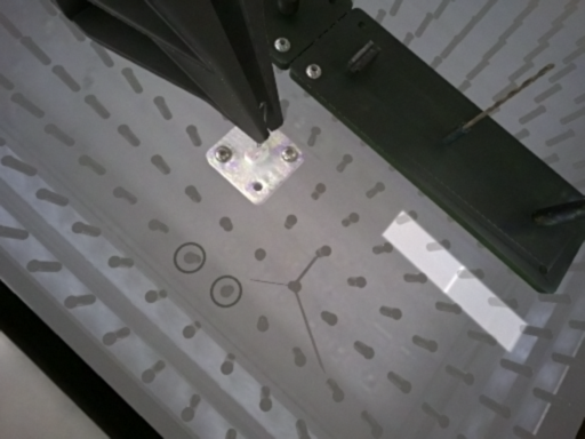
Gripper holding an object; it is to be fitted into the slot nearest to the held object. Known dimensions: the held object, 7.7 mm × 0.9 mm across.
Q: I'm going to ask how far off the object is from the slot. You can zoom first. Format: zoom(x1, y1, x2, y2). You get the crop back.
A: zoom(210, 90, 330, 210)
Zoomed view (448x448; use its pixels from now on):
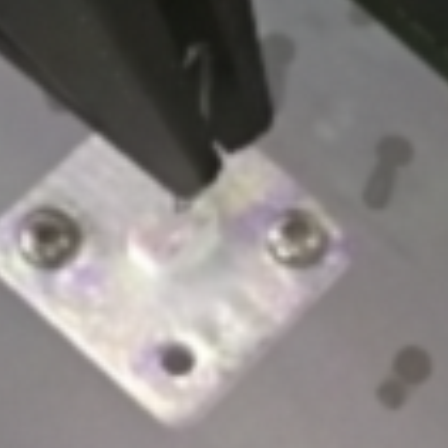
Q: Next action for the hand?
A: Roll the object 6° clockwise, as seen from its rear end. Shift the object 3 mm left and 2 mm to the near side. Then guide it straight in.
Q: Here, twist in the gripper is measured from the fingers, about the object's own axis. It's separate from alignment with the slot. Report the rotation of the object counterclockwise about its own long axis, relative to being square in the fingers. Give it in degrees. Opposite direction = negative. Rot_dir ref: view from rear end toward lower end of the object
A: +6
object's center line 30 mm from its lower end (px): [192, 76]
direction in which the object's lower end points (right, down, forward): [-0.11, 0.19, 0.98]
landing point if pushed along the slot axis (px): [191, 209]
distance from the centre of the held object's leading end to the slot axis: 3 mm
